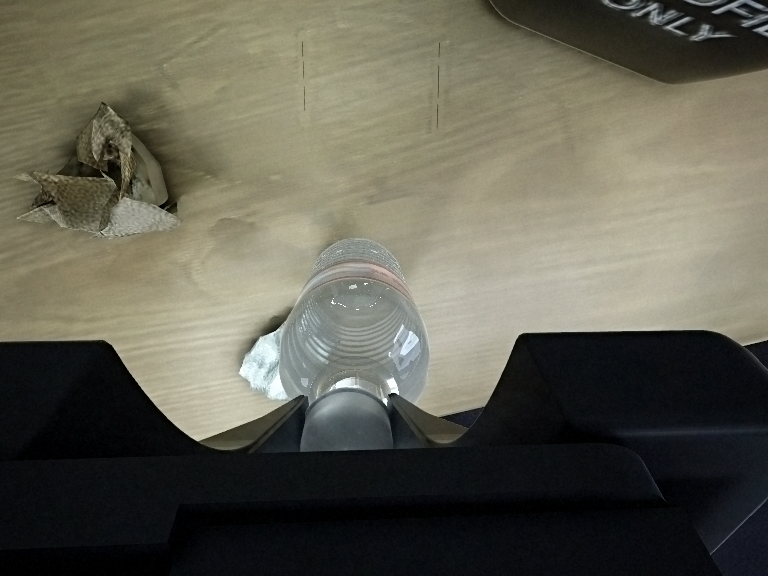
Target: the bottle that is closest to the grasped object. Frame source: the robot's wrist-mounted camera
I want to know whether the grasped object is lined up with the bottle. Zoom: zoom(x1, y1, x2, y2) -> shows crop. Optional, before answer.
zoom(270, 360, 400, 490)
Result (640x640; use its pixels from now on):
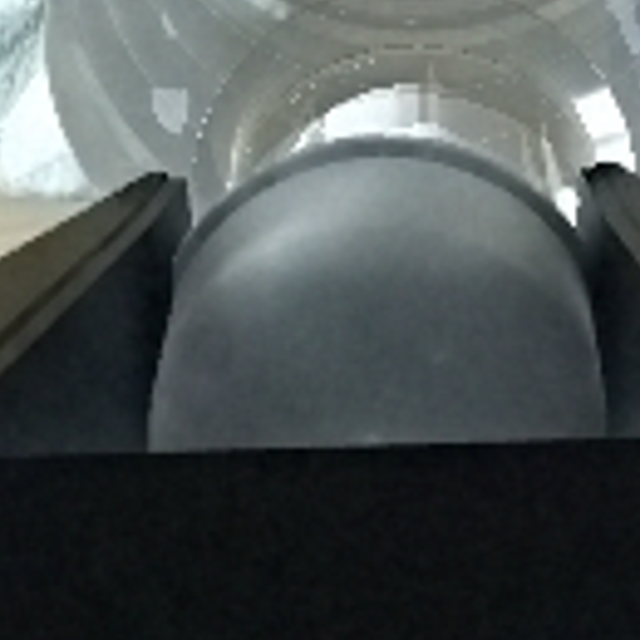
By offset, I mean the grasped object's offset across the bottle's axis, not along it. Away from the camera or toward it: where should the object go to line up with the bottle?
Toward it
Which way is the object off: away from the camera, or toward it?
away
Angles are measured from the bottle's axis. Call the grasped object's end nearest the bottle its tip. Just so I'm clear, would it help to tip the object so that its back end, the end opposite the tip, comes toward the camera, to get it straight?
No
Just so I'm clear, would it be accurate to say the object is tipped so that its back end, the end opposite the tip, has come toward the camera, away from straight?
Yes
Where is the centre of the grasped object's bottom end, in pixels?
(383, 351)
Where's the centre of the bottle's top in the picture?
(412, 277)
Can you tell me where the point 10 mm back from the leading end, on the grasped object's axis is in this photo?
(379, 433)
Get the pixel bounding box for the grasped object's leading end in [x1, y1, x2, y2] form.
[150, 132, 612, 564]
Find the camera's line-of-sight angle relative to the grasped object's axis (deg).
27
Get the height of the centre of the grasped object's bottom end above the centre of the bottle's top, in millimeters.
4.7
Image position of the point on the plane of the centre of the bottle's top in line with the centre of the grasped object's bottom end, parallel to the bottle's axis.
(384, 311)
